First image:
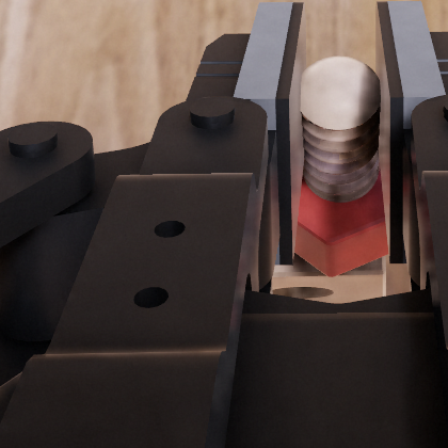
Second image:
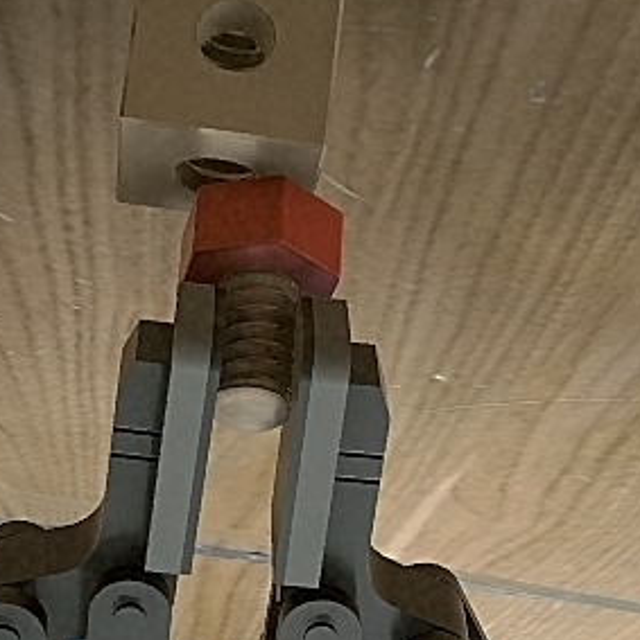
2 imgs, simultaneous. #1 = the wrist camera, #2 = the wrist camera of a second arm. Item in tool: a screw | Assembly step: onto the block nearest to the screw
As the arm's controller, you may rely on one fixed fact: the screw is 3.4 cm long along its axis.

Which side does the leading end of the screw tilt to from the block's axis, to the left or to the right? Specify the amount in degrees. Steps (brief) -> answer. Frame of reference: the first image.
Leading end at (340, 204)
30 mm back along its center line: (338, 103)
If it were straight, that would be at (333, 150)
The difference has a component of 4.5 px to the right
At about 7.12 px/mm, that's 4.5 / 7.12 = 0.6 mm
Its tail end leans asin(0.6 / 30) = 1° that way, so its leading end points to the left
=> 1° left

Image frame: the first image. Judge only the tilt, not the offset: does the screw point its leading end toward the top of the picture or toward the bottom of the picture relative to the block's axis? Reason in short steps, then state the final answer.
Leading end at (340, 204)
30 mm back along its center line: (338, 103)
If it were straight, that would be at (333, 150)
The difference has a component of 49.3 px toward the top of the picture
At about 6.94 px/mm, that's 49.3 / 6.94 = 7.1 mm
Its tail end leans asin(7.1 / 30) = 14° that way, so its leading end points toward the bottom of the picture
=> Down

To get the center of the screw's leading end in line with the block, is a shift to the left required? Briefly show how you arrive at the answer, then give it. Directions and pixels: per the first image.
Leading end at (340, 204), block at (295, 183)
Gap along the axis ≈ 4.2 mm
Pushed straight on, it lands at (341, 210)
Its miss has a component of 46.5 px to the right
Scale that way ≈ 5.95 px/mm
Offset = 46.5 / 5.95 = 7.8 mm
=> Yes

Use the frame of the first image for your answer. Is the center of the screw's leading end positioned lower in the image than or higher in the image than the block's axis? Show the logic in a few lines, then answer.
Leading end at (340, 204), block at (295, 183)
Gap along the axis ≈ 4.2 mm
Pushed straight on, it lands at (341, 210)
Its miss has a component of 27.2 px toward the bottom of the picture
Scale that way ≈ 6.0 px/mm
Offset = 27.2 / 6.0 = 4.5 mm
=> Lower
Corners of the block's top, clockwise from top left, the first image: (211, 100), (381, 96), (387, 274), (201, 278)
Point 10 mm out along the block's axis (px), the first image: (291, 167)
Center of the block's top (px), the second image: (216, 177)
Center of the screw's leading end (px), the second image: (262, 222)
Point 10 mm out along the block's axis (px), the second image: (208, 240)
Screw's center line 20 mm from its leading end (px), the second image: (254, 334)
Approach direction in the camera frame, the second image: [0.11, -0.96, 0.25]
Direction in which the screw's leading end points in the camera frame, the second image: [0.07, -0.88, 0.47]
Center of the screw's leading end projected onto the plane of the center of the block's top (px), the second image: (265, 197)
